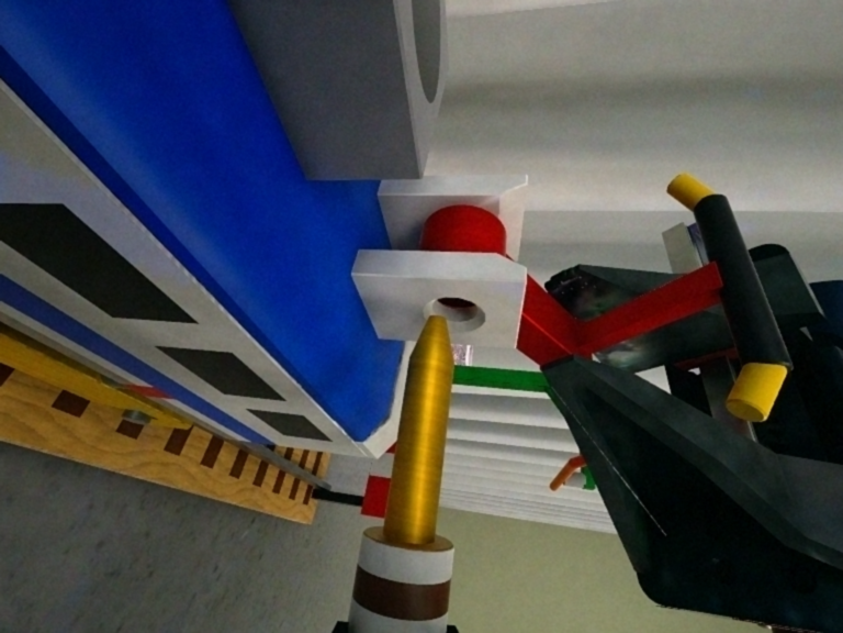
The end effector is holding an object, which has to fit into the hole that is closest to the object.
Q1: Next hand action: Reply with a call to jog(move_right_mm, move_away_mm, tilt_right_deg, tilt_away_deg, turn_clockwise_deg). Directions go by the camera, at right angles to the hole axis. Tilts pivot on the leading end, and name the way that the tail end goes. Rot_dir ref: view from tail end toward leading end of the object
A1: jog(3.0, 0.3, -2, -13, 0)
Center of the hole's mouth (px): (454, 315)
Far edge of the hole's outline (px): (451, 329)
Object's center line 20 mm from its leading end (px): (422, 431)
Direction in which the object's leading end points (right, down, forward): [0.14, -0.93, 0.33]
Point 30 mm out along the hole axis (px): (427, 488)
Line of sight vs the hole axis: 57°
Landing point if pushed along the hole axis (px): (438, 311)
